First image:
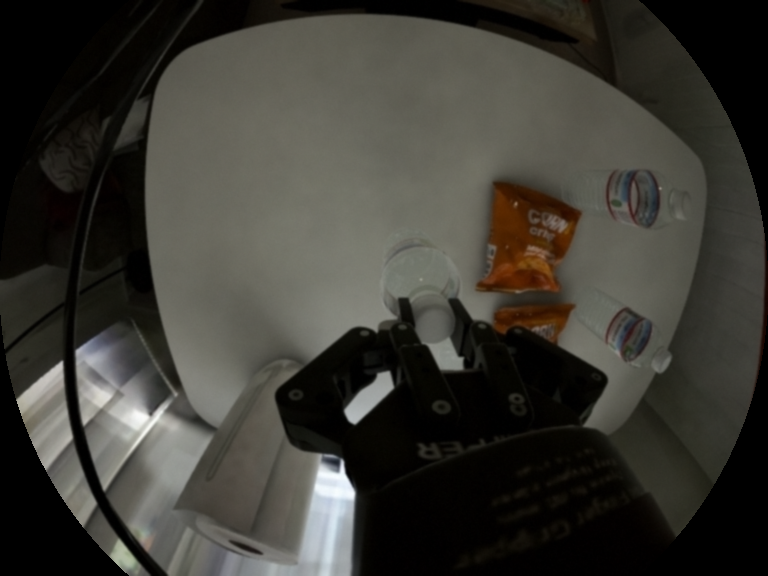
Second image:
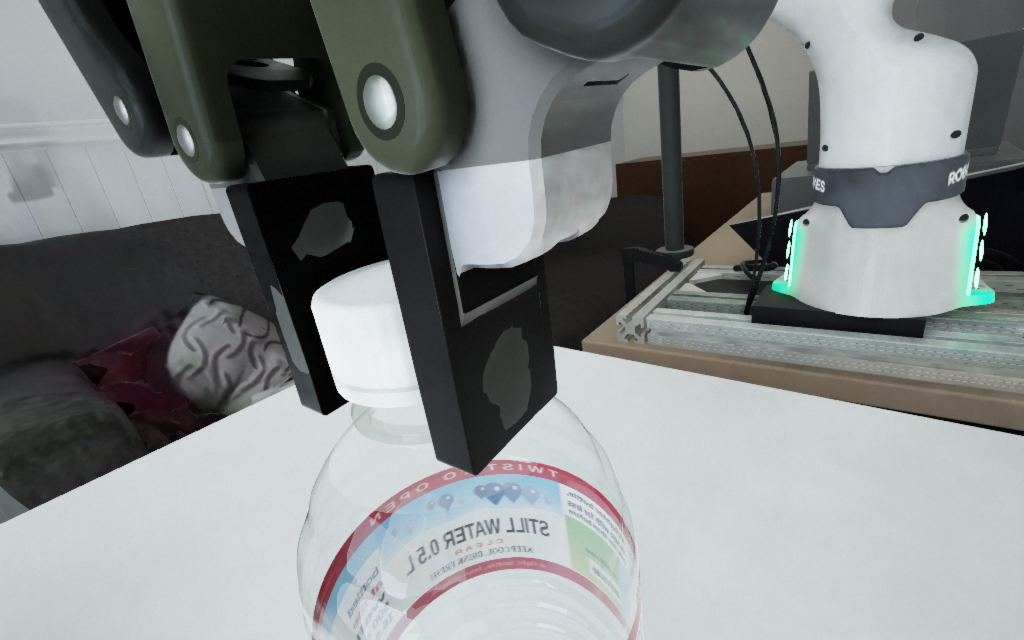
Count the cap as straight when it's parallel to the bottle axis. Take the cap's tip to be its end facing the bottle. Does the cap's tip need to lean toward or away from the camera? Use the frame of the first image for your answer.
It needs to lean away from the camera.
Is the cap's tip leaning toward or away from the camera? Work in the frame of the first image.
It's leaning toward the camera.
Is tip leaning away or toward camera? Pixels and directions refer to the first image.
toward
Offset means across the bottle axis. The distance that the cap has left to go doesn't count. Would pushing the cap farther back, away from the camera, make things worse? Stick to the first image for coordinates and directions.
Yes
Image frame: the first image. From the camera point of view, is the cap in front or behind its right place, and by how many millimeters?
Behind, 2 mm
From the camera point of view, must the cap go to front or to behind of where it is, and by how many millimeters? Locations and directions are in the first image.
To front, 2 mm
